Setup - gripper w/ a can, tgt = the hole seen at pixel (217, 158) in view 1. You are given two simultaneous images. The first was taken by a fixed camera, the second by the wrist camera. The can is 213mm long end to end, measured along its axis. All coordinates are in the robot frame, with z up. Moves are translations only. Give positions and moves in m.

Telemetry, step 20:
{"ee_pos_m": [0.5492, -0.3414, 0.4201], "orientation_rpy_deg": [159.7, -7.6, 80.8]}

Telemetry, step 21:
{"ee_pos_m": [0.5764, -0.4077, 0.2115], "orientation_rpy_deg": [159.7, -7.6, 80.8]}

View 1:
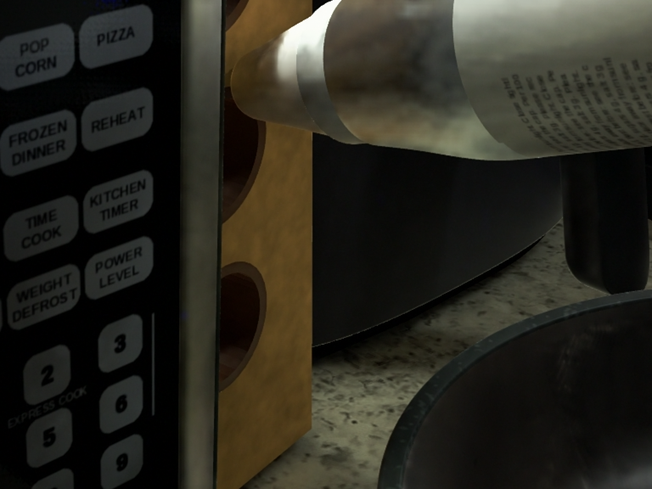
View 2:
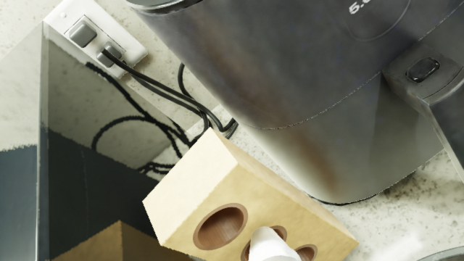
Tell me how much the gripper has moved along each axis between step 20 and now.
[0.0272, -0.0663, -0.2086]
